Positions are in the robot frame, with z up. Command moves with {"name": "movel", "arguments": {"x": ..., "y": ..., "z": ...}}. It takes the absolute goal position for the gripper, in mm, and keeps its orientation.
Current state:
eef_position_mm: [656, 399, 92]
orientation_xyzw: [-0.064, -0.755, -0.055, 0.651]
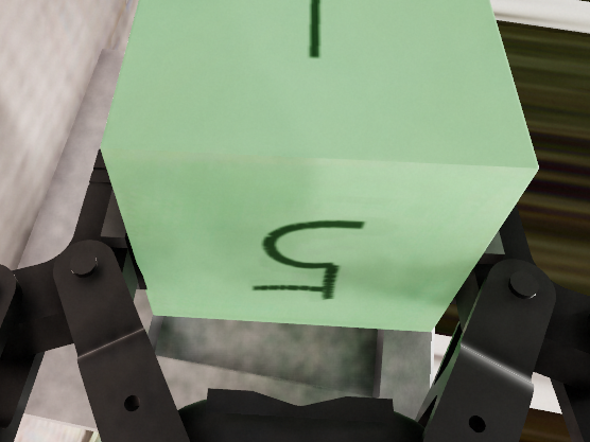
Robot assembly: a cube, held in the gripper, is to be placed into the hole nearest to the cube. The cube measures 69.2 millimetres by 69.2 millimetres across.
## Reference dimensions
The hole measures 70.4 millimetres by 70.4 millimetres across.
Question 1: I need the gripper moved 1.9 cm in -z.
{"name": "movel", "arguments": {"x": 656, "y": 399, "z": 73}}
